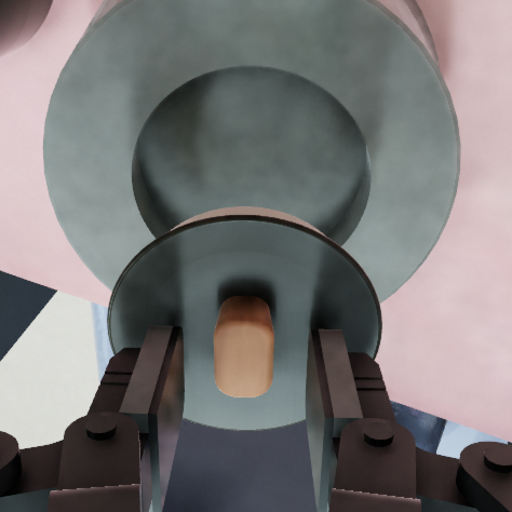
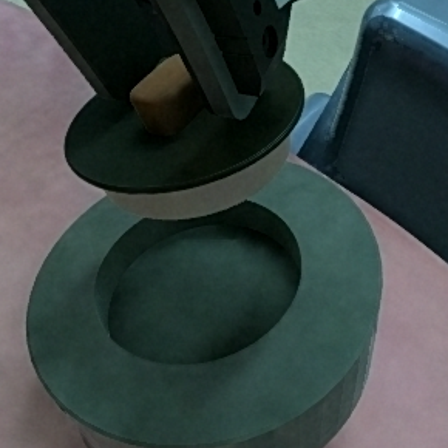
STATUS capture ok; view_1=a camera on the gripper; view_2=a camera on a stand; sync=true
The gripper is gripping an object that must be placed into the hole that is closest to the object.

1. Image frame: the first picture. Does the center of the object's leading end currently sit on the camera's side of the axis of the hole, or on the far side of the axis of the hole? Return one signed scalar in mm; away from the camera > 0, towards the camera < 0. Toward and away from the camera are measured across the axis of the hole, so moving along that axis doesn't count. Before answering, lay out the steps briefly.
The first picture: leading end at [245, 299], hole at [251, 184]
The second picture: leading end at [194, 151], hole at [194, 270]
Let g be the gap along the axis, d the offset away from the first picture's camera, and s the offset to the right in the first picture
s ≈ 0.1 mm
In the first picture it looks 26.3 mm out along the axis: 0.47 g + 0.88 d = 26.3
In the second picture it looks 27.7 mm out along the axis: 0.68 g + 0.45 d + 0.58 s = 27.7
Solving: g = 32.3 mm, d = 12.6 mm
Answer: 12.6
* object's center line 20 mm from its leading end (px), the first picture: [243, 355]
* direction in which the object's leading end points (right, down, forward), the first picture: [0.01, -0.63, 0.78]
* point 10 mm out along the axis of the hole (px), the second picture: [186, 245]
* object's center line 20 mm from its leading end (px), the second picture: [170, 82]
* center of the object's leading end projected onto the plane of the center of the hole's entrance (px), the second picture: [219, 240]
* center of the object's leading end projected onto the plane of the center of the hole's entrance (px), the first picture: [249, 226]
